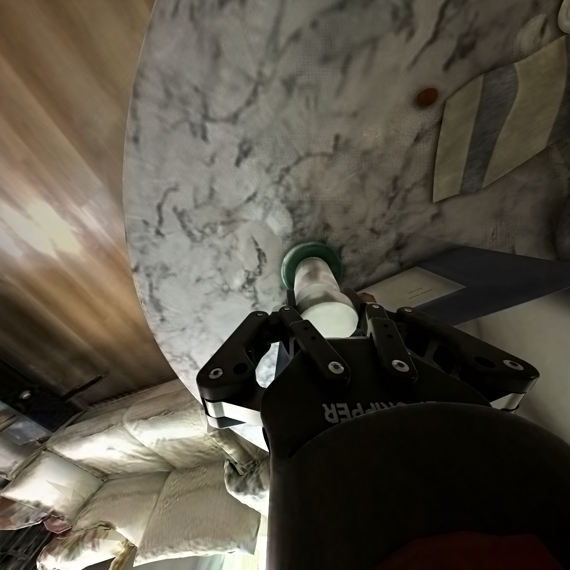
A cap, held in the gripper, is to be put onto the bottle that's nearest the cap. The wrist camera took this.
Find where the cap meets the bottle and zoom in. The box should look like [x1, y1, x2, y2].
[260, 260, 360, 360]
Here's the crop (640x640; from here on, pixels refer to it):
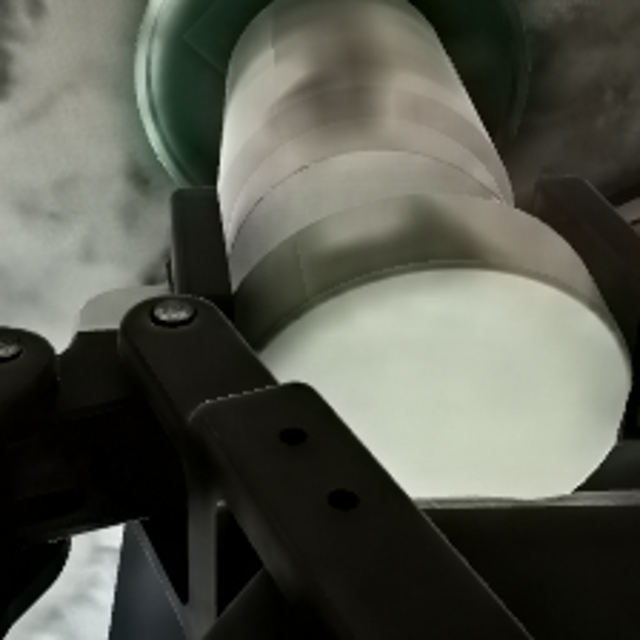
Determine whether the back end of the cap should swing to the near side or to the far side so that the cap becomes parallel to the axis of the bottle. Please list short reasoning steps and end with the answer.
Leading end at (404,347)
10 mm back along its center line: (421,403)
If it were straight, that would be at (414,391)
The difference has a component of 13.4 px to the far side
At about 6.81 px/mm, that's 13.4 / 6.81 = 2.0 mm
Its back end leans asin(2.0 / 10) = 12° that way, so its leading end points to the near side
Answer: near side
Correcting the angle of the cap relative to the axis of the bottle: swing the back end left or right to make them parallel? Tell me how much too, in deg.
3° left
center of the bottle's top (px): (374,286)
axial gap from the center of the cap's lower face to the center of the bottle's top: 17.6 mm
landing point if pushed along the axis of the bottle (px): (390,281)
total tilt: 12°
